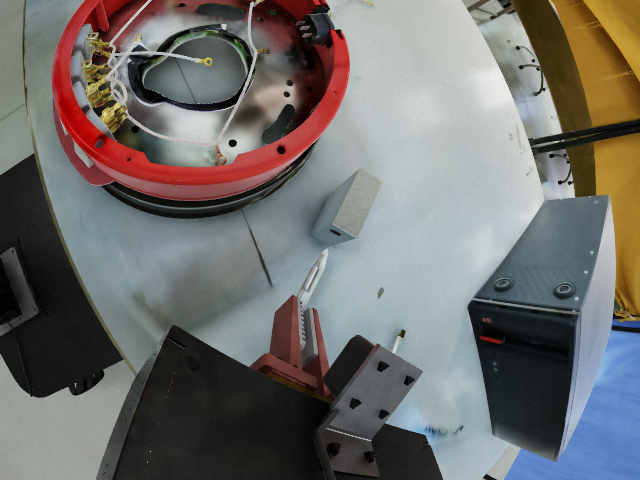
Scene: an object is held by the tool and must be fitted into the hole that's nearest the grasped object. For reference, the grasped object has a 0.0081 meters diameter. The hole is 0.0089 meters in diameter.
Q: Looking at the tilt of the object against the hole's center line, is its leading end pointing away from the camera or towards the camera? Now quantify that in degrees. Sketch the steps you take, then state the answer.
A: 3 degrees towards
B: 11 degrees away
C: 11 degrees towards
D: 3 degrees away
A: If it were straight, the object would be seen about 78° from end-on
It's seen about 67° from end-on
Its rear end leans 78 - 67 = 11° towards the camera, so its leading end points away from the camera
=> B
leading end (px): [327, 248]
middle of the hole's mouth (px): [335, 232]
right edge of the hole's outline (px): [341, 235]
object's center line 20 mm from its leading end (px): [315, 273]
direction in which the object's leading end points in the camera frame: [0.43, -0.81, 0.41]
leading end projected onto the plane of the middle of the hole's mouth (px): [335, 232]
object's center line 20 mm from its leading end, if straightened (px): [314, 274]
